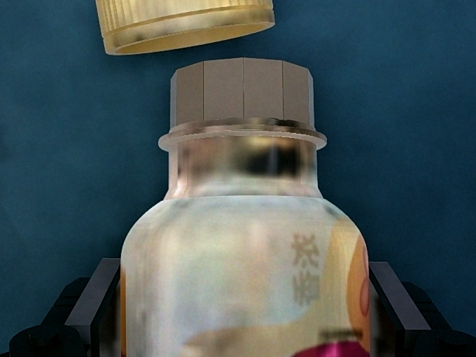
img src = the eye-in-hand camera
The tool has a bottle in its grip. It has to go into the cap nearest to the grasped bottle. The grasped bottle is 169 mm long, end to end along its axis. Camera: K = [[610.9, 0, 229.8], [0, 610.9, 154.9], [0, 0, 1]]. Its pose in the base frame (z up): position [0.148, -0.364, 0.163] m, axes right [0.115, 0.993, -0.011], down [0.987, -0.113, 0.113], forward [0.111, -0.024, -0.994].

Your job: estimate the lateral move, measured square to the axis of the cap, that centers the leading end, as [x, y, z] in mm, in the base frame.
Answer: [0.6, -10.1, 4.0]
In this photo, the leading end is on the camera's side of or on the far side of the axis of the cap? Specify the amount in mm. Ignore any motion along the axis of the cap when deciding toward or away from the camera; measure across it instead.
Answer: Can't tell exactly from this view: probably between 3.0 mm to the camera's side and 8.0 mm to the far side. I'd look again from closer, or from another side.
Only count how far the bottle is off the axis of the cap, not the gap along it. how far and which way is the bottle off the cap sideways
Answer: 10.2 mm right
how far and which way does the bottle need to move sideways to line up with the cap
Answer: 10.2 mm left
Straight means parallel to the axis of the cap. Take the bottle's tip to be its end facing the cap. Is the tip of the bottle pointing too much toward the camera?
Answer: No
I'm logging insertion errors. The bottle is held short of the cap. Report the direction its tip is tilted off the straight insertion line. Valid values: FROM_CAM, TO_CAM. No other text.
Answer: FROM_CAM
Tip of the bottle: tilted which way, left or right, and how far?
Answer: 9.3° to the right
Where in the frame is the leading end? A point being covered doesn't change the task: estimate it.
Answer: (241, 79)
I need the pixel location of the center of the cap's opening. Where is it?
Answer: (191, 39)
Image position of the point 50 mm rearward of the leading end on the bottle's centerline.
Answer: (244, 291)
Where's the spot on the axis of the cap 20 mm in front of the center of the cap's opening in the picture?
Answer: (206, 124)
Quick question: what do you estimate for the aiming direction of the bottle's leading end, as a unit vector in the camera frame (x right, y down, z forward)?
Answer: [-0.01, -0.99, 0.15]
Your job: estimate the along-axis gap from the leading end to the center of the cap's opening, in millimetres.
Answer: 11.0 mm
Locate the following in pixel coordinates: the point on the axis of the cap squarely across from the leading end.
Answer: (199, 86)
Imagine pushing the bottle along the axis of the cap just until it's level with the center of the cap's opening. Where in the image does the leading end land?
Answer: (233, 33)
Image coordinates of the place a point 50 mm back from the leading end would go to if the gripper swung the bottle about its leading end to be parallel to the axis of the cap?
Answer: (275, 277)
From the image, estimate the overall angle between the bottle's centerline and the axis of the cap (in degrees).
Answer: 17.4°
